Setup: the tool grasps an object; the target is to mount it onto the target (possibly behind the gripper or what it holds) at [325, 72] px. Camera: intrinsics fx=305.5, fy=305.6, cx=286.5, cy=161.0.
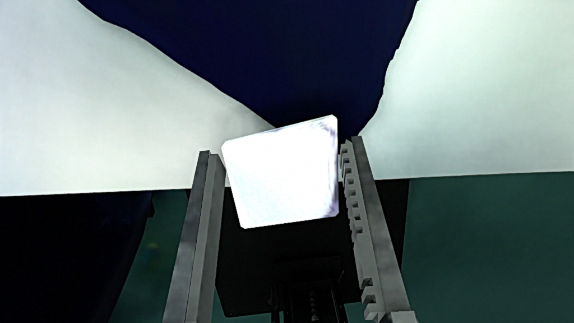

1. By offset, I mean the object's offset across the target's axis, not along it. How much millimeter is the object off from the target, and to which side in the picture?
28 mm to the left
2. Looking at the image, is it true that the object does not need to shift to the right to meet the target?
No
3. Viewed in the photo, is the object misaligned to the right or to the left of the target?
Left
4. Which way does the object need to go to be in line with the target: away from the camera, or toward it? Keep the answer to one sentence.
It needs to go toward the camera.
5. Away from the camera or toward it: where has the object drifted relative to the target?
Away from it
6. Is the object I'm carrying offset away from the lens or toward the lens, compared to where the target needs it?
It's offset away from the lens.
